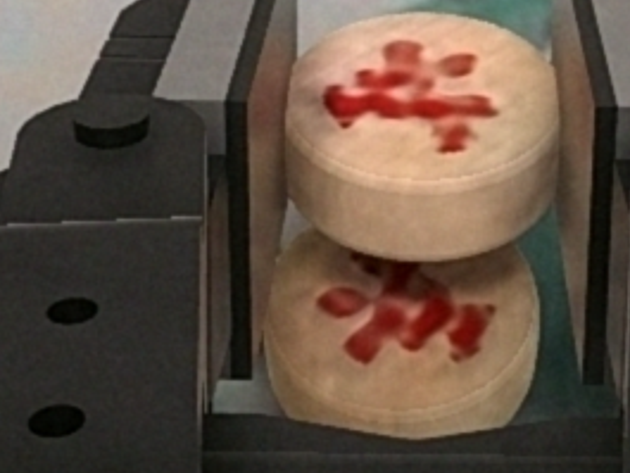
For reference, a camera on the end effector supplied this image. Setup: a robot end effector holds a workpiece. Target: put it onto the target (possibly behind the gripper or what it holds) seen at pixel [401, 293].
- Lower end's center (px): [422, 173]
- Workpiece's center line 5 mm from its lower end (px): [422, 128]
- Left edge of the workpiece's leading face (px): [282, 174]
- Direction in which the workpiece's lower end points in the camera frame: [-0.02, 0.86, 0.51]
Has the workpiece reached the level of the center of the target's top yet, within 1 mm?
No
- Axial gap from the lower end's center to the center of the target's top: 9.6 mm
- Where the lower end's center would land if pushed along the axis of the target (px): [422, 244]
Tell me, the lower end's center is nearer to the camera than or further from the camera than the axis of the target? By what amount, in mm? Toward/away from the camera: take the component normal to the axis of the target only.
5.5 mm further
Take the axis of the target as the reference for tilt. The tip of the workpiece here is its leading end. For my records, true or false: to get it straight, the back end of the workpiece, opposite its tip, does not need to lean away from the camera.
True
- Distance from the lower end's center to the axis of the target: 5.9 mm
